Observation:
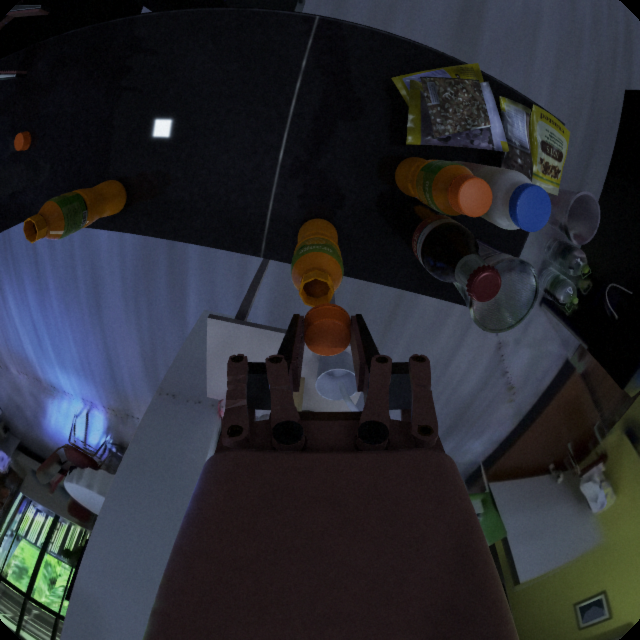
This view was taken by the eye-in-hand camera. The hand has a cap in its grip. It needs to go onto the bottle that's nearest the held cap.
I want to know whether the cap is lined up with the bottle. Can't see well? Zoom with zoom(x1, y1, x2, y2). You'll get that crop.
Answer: zoom(260, 260, 360, 360)
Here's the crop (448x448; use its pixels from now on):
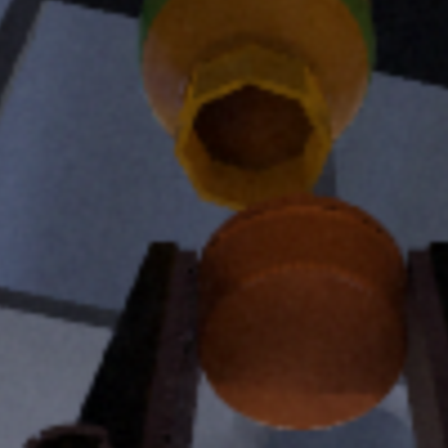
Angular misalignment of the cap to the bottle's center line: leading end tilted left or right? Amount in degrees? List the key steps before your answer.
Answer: Leading end at (301, 284)
10 mm back along its center line: (302, 324)
If it were straight, that would be at (302, 320)
The difference has a component of 0.2 px left
At about 6.88 px/mm, that's 0.2 / 6.88 = 0.0 mm
Its rear end leans asin(0.0 / 10) = 0° that way
Answer: 0 degrees
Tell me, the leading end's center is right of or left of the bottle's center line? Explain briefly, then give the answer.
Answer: Leading end at (301, 284), bottle at (252, 148)
Gap along the axis ≈ 32.1 mm
Pushed straight on, it lands at (297, 184)
Its miss has a component of 44.2 px right
Scale that way ≈ 5.87 px/mm
Offset = 44.2 / 5.87 = 7.5 mm
Answer: Right
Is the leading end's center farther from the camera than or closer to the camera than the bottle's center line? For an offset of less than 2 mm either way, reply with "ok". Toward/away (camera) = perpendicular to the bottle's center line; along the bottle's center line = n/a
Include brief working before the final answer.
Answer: Leading end at (301, 284), bottle at (252, 148)
Gap along the axis ≈ 32.1 mm
Pushed straight on, it lands at (297, 184)
Its miss has a component of 36.7 px farther from the camera
Scale that way ≈ 5.21 px/mm
Offset = 36.7 / 5.21 = 7.0 mm
Answer: Farther
